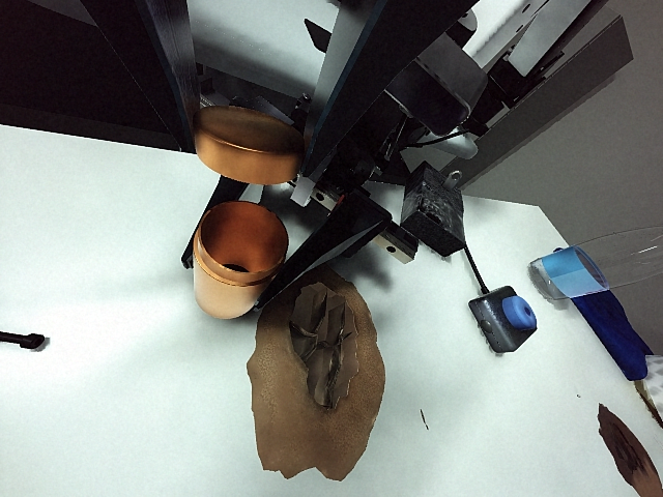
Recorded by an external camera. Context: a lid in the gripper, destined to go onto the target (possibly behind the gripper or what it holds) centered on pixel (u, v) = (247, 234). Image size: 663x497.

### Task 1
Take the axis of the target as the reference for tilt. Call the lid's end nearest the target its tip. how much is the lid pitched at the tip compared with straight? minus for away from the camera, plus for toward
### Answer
+13°
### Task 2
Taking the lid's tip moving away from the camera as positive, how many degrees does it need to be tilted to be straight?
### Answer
13°
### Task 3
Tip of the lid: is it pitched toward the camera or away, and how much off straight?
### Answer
Toward, 13°
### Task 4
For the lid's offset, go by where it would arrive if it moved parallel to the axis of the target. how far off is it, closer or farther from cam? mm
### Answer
farther, 21.4 mm
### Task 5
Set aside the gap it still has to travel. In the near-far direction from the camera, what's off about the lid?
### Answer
It's too far from the camera.
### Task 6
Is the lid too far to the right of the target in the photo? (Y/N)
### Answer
N
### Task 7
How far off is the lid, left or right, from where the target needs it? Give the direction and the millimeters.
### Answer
5.5 mm left
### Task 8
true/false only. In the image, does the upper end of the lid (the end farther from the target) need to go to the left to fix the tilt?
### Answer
false
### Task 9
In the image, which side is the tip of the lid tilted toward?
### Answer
Right
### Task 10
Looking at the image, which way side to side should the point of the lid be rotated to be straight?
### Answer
Left
